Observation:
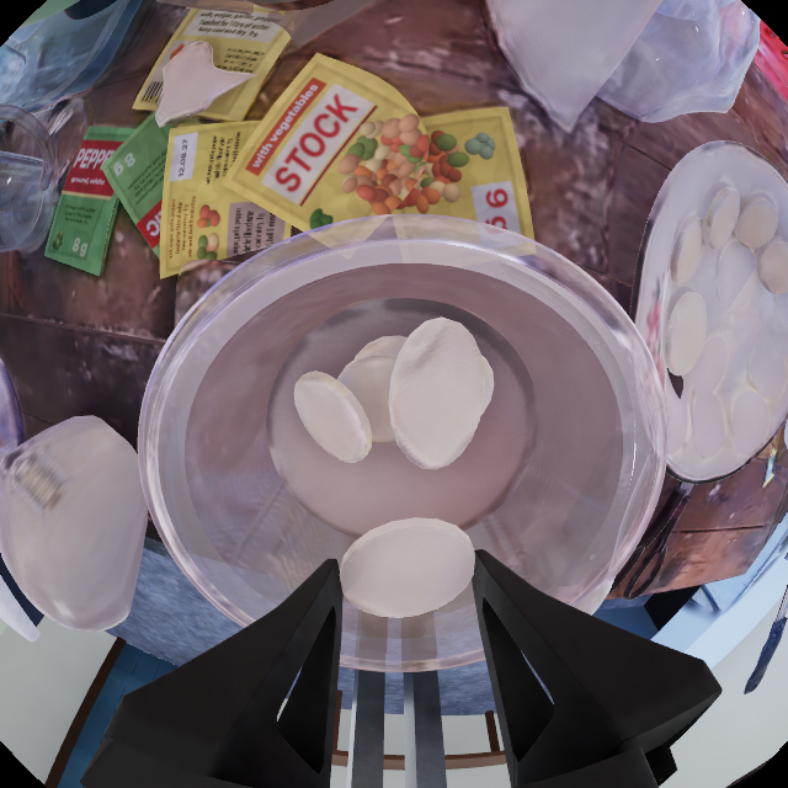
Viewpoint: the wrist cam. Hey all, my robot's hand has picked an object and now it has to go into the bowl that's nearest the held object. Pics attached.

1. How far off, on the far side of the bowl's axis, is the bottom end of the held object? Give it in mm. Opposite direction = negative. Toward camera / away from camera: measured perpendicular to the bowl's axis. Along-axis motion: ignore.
+9
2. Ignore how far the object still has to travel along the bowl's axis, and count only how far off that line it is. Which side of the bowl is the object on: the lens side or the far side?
the far side
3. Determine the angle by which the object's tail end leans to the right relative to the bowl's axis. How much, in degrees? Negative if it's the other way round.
+0.4
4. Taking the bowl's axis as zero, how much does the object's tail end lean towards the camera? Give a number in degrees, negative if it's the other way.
+3.7
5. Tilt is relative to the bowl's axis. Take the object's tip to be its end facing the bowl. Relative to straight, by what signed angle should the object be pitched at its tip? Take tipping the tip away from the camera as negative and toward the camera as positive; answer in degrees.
+3.7°
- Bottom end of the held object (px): (406, 567)
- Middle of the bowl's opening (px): (409, 544)
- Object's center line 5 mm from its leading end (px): (407, 578)
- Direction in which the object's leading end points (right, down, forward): [-0.01, -0.29, 0.96]
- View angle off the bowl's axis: 44.2°
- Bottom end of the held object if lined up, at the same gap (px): (409, 547)
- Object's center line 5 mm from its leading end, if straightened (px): (407, 579)
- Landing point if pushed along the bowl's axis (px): (406, 563)
